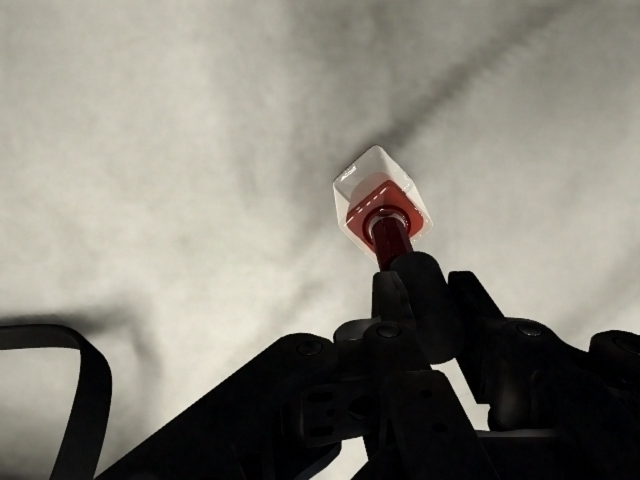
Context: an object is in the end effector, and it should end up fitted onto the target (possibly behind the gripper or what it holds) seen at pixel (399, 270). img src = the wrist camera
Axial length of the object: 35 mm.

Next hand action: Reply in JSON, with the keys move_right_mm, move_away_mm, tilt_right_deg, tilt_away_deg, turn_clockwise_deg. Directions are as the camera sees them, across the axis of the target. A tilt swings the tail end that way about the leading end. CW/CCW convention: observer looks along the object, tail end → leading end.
{"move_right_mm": -3.8, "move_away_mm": 0.0, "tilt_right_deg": 0, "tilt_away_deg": 1, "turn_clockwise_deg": 0}
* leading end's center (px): x=413, y=274
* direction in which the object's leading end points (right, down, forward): [-0.02, -0.45, 0.89]
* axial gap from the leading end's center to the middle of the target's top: 4.3 mm
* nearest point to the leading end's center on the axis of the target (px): x=402, y=277
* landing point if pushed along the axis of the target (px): x=411, y=267
